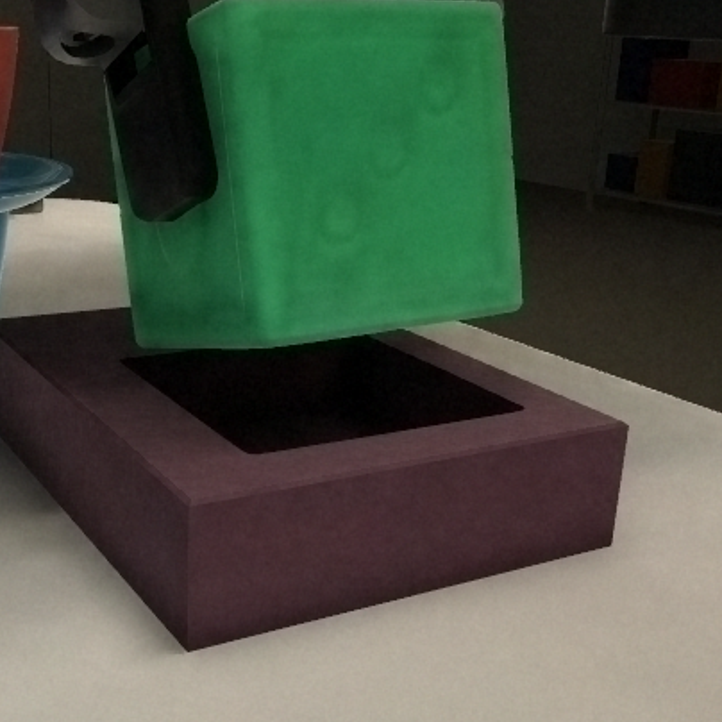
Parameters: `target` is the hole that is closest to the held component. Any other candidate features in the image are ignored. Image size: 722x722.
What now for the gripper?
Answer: Tilt the held component's upper end 9° right and 12° closer to the camera, pivoting on its bottom. Then guide it straight in.

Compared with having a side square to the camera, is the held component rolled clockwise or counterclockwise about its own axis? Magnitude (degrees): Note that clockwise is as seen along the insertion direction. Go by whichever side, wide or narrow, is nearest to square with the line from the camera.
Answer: Counterclockwise, 31°
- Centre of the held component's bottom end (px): (320, 331)
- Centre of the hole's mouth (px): (313, 383)
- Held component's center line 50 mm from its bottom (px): (290, 55)
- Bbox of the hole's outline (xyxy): [115, 331, 531, 456]
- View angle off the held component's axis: 87°
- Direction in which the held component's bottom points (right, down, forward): [0.11, 0.99, 0.13]
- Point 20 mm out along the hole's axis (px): (318, 279)
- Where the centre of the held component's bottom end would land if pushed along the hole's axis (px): (318, 383)
